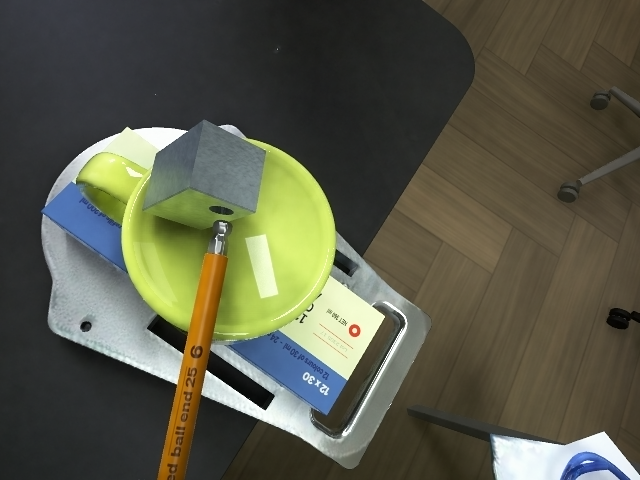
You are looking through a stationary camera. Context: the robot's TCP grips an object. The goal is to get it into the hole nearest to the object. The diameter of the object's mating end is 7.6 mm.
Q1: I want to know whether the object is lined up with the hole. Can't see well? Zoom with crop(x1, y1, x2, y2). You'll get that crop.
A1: crop(150, 200, 280, 330)
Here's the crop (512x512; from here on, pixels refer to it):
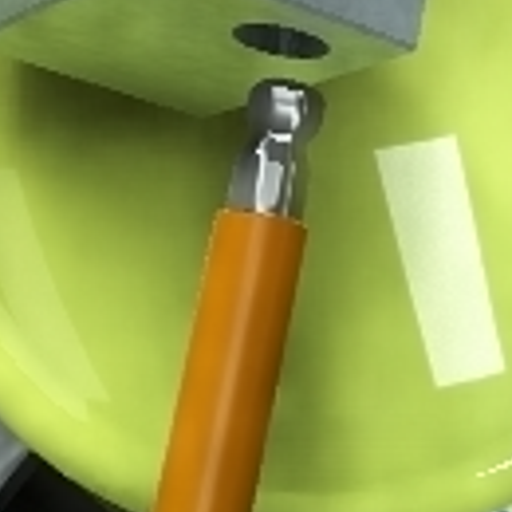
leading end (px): (290, 84)
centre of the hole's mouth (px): (281, 41)
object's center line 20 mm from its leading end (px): (242, 318)
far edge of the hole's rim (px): (278, 55)
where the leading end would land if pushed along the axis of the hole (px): (298, 46)
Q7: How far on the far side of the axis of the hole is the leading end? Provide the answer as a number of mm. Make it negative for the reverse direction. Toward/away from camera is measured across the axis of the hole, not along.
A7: 0.6
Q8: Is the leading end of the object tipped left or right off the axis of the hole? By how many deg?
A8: 1° right
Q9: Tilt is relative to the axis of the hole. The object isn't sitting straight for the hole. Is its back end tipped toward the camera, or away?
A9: Away
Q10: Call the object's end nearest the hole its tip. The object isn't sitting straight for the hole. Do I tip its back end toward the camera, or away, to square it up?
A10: Toward
